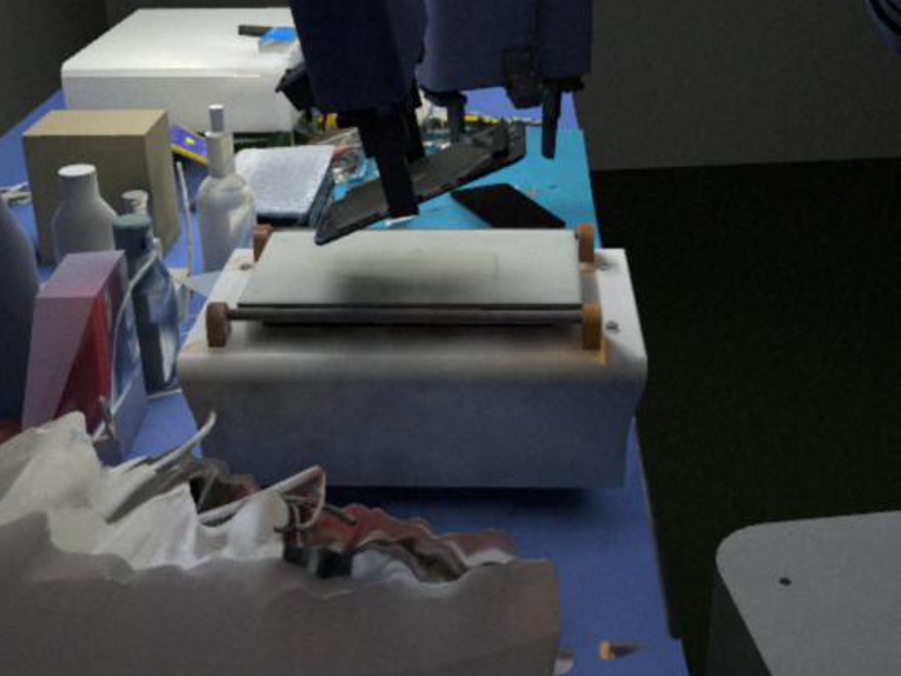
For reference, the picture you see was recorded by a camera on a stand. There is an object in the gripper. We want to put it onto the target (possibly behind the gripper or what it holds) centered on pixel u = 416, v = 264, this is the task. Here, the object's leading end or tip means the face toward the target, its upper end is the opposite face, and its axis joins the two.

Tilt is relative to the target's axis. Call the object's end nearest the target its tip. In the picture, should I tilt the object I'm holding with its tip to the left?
Yes
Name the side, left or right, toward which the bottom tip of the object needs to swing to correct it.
left
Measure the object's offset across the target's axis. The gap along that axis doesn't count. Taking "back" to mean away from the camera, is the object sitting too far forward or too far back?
too far forward
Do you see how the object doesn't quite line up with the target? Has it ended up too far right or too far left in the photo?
It's ended up too far right.
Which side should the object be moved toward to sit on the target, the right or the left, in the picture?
left
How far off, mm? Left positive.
-4.6 mm
